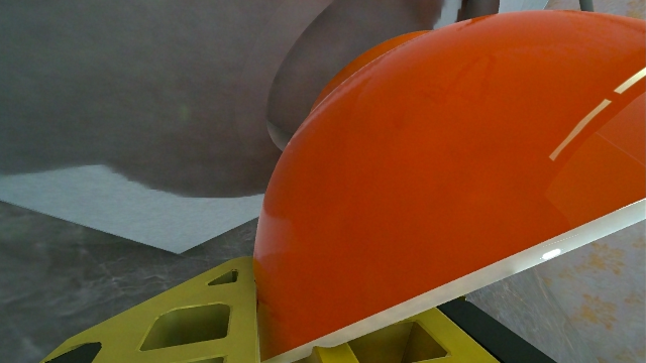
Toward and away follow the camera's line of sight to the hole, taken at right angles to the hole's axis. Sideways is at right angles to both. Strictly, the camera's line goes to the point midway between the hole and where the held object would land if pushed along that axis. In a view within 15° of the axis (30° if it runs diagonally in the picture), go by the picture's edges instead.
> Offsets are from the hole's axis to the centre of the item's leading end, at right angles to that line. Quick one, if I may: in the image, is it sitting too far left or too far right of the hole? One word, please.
left

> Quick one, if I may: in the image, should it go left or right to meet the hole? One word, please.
right

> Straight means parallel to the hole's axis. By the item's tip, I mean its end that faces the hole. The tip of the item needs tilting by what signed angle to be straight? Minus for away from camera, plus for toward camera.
+1.7°

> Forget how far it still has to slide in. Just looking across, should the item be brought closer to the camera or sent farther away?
farther away

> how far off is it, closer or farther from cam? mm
closer, 5 mm

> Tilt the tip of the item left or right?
Left

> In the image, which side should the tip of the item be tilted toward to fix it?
Left
